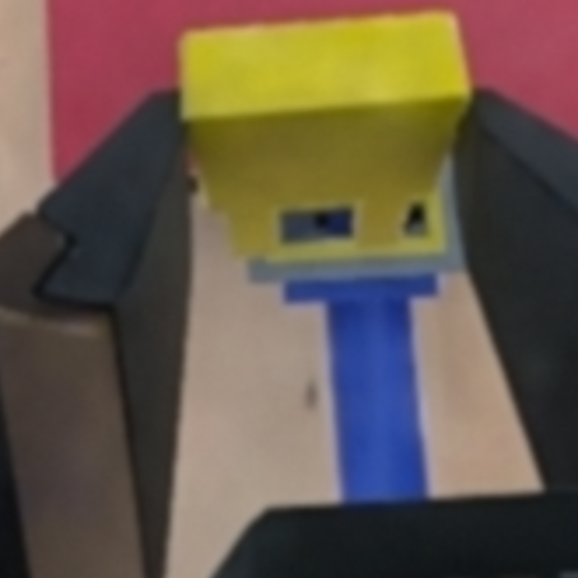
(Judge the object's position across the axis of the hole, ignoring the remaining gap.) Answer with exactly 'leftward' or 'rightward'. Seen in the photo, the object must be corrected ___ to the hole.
rightward
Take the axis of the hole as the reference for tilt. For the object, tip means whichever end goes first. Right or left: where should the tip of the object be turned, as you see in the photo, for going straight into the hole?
right
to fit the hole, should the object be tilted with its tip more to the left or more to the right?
right
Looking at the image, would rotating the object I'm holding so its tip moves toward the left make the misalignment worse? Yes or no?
Yes
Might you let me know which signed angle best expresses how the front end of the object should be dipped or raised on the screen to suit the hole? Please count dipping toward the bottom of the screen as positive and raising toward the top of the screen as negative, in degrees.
-23.0°
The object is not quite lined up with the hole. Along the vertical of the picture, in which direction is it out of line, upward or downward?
Downward
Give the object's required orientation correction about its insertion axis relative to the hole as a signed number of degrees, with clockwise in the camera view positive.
3.1°
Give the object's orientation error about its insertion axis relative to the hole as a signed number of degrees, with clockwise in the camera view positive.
-3.1°
